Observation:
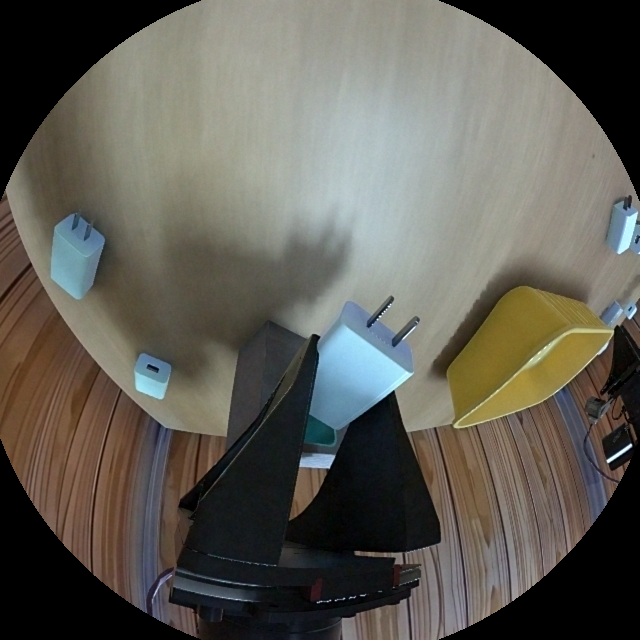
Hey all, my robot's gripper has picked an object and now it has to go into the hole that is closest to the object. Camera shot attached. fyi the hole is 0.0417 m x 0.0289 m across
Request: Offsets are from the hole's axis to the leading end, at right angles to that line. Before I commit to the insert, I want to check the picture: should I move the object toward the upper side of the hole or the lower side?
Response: Move it toward the lower side in the picture.

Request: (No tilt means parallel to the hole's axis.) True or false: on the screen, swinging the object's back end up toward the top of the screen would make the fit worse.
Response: True

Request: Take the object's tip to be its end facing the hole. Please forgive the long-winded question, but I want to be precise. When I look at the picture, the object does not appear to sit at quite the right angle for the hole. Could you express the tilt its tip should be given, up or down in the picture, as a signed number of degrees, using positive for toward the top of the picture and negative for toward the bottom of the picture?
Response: +10°

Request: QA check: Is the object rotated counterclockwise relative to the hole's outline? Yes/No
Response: No

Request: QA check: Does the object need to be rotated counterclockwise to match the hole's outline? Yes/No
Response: Yes

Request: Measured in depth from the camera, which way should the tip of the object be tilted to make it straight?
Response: Toward the camera

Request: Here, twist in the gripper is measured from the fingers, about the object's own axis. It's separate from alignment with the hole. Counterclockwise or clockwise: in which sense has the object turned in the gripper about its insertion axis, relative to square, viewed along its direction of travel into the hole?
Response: Clockwise

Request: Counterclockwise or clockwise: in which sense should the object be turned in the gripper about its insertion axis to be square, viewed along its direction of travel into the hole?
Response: Counterclockwise

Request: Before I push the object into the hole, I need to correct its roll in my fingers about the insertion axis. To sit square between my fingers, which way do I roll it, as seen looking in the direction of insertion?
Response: Counterclockwise

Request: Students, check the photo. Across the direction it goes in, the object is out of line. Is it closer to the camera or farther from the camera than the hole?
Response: Closer
